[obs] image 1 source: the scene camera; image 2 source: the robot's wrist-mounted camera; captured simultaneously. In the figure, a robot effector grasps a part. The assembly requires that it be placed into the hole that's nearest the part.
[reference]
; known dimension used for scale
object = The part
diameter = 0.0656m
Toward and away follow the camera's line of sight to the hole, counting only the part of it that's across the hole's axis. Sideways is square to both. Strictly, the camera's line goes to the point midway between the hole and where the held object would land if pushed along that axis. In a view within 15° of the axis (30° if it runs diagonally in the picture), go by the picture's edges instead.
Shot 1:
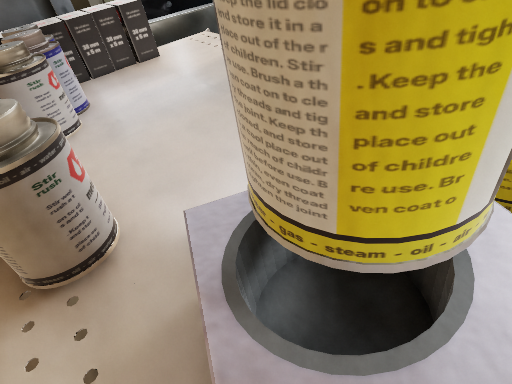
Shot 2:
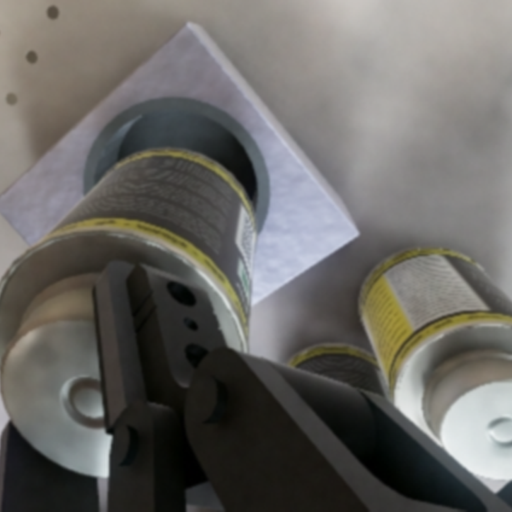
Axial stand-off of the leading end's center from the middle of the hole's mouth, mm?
29.9 mm
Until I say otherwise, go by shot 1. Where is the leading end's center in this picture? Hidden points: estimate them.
[359, 179]
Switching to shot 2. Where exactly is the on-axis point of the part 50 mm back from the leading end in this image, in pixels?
[140, 294]
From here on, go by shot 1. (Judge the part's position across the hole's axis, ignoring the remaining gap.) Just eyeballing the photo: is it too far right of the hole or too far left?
It's too far right.
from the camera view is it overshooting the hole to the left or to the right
to the right
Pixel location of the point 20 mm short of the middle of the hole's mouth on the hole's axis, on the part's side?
[334, 209]
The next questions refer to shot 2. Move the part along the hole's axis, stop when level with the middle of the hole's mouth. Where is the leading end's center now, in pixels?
[181, 208]
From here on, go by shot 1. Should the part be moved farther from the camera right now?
No
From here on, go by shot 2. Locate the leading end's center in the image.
[170, 230]
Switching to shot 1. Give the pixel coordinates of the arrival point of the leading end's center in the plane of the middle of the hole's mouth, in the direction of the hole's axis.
[358, 248]
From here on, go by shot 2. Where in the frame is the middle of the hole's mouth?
[173, 192]
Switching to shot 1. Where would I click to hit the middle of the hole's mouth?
[336, 251]
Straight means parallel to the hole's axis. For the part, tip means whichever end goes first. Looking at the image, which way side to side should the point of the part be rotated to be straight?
Right
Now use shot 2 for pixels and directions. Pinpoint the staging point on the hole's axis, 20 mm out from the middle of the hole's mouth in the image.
[165, 206]
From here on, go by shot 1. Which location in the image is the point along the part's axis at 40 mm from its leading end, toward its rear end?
[371, 35]
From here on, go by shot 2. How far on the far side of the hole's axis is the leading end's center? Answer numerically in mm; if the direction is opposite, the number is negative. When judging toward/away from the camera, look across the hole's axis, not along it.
4.5
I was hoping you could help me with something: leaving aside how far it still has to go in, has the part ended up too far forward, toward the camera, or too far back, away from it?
back
